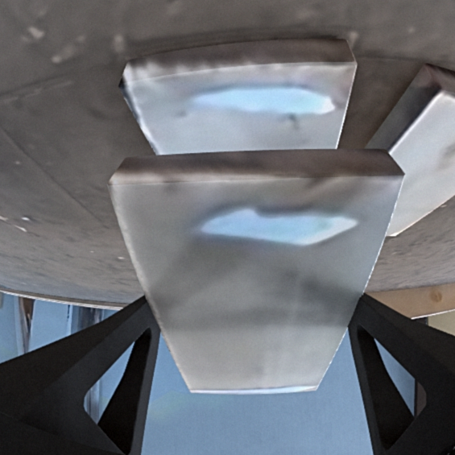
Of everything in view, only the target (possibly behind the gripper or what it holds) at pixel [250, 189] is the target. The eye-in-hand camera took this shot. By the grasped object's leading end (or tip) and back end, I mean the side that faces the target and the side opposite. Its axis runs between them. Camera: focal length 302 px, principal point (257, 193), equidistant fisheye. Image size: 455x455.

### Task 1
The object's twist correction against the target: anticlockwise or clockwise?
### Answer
The twist correction is anticlockwise.

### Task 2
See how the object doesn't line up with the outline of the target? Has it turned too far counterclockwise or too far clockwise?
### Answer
clockwise

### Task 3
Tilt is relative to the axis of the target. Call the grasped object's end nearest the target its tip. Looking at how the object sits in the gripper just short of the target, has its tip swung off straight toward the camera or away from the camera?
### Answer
Its tip has swung 28.8° away from the camera.

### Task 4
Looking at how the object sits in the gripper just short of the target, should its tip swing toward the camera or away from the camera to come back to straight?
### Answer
Its tip should swing 28.8° toward the camera.

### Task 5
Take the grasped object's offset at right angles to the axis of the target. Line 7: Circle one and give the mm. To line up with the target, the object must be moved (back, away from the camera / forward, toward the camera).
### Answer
Back, away from the camera, 2.4 mm

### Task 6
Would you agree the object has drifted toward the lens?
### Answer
Yes
